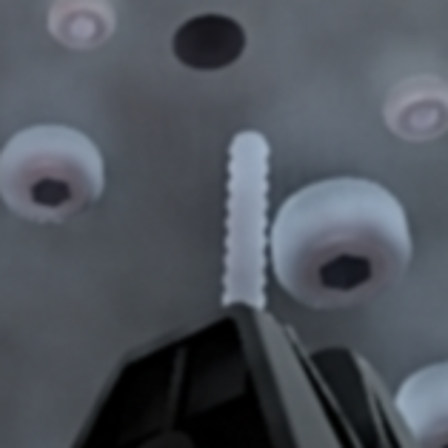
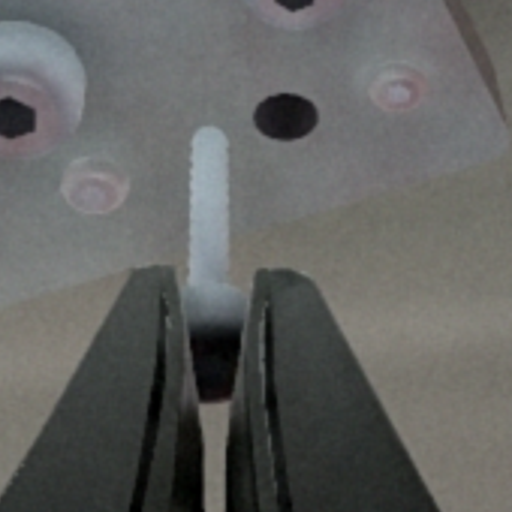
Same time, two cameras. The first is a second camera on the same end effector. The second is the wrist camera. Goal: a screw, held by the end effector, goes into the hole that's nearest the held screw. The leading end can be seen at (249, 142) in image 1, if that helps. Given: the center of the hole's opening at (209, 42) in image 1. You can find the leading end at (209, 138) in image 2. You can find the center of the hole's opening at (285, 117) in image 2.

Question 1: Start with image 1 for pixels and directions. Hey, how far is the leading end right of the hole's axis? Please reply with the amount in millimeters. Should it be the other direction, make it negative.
2.2
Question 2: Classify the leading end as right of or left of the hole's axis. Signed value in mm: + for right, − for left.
2.2
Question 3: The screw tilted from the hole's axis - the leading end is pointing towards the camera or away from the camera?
Towards
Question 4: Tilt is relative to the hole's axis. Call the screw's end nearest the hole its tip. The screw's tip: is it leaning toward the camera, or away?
toward
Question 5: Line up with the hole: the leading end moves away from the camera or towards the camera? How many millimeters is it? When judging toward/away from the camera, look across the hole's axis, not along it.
7.2 mm towards
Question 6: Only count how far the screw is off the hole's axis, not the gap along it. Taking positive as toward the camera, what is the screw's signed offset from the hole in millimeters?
-7.2 mm
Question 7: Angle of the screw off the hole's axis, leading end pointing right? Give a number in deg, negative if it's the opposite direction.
7
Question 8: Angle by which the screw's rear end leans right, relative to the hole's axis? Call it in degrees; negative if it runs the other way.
-7
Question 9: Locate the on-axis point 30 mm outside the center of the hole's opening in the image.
(243, 318)
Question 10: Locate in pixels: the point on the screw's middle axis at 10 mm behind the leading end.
(246, 236)
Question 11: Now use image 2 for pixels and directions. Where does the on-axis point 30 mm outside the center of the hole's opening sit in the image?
(297, 399)
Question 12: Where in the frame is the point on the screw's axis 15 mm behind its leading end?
(209, 252)
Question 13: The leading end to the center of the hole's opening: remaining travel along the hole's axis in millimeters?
5.2 mm
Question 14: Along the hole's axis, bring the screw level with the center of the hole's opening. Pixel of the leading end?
(210, 97)
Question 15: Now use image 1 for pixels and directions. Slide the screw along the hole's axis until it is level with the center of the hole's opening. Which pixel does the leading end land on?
(243, 100)
